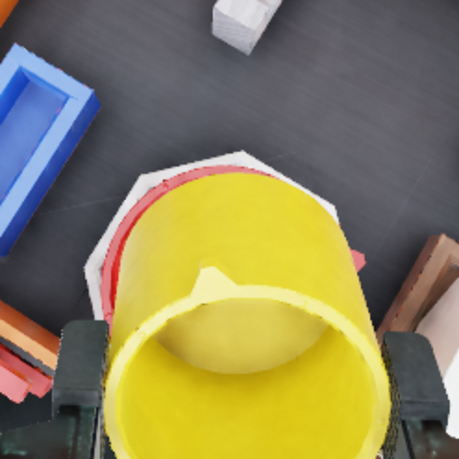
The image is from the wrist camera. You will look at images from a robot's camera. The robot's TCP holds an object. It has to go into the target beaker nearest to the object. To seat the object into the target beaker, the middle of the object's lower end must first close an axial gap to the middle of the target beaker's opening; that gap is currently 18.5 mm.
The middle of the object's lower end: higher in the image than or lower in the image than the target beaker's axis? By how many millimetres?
2.6 mm higher

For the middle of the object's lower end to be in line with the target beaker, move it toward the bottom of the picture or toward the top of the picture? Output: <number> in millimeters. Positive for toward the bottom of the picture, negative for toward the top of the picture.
2.6

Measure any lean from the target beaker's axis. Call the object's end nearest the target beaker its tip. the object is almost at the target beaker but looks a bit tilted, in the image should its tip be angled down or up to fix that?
its tip should be angled down.

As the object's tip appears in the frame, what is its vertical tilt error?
Tip tilted up
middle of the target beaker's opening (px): (225, 289)
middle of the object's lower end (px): (235, 277)
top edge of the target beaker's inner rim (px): (223, 175)
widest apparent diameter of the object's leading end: 232 px
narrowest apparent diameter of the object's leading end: 203 px
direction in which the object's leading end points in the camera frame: [0.03, -0.33, 0.94]
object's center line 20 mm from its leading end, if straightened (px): (240, 277)
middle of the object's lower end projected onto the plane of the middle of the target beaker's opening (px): (232, 278)
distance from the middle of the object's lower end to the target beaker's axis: 3.1 mm
